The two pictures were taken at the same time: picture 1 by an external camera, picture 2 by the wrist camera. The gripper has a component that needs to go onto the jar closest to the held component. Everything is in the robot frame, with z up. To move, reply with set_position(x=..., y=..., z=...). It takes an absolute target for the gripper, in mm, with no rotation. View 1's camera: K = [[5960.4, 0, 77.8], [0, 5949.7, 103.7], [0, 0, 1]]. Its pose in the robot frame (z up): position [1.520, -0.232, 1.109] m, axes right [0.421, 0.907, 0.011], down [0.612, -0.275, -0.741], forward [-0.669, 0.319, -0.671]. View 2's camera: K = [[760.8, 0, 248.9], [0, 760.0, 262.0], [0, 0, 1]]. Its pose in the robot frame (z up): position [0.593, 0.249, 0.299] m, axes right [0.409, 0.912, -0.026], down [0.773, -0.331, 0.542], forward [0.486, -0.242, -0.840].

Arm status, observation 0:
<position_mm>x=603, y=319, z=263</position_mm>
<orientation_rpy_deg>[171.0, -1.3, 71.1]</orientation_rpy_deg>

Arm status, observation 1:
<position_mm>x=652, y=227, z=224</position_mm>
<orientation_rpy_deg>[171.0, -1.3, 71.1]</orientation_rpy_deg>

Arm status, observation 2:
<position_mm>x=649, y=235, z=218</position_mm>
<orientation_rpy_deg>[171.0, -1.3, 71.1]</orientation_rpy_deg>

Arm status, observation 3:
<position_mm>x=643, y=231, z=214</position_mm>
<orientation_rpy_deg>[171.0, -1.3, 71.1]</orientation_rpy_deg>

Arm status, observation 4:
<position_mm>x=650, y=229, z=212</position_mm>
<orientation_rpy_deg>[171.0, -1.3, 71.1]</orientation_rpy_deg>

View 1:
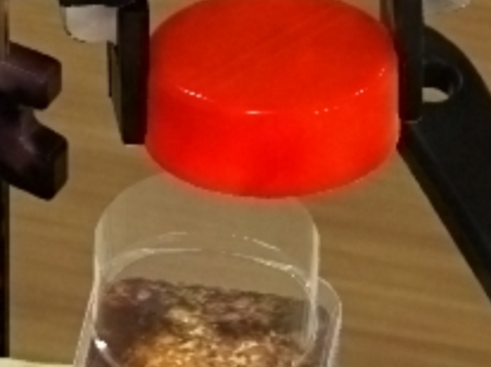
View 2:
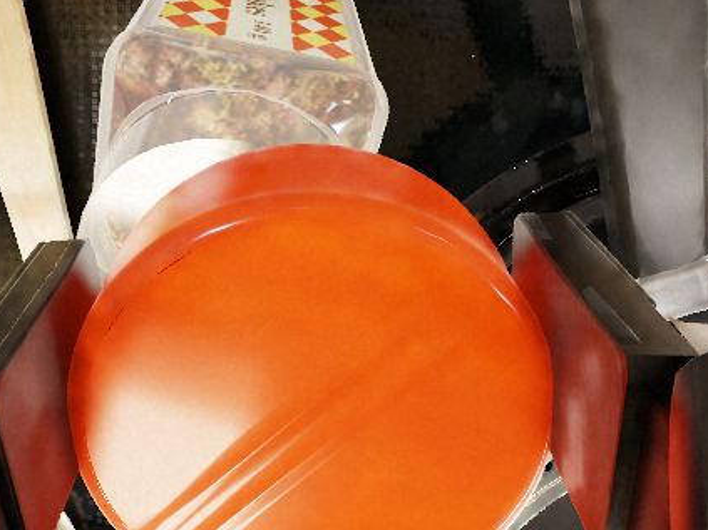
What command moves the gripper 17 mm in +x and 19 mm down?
set_position(x=667, y=229, z=193)

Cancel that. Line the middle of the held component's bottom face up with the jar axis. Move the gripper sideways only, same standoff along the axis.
set_position(x=651, y=214, z=212)

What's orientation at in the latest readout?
[171.0, -1.3, 71.1]
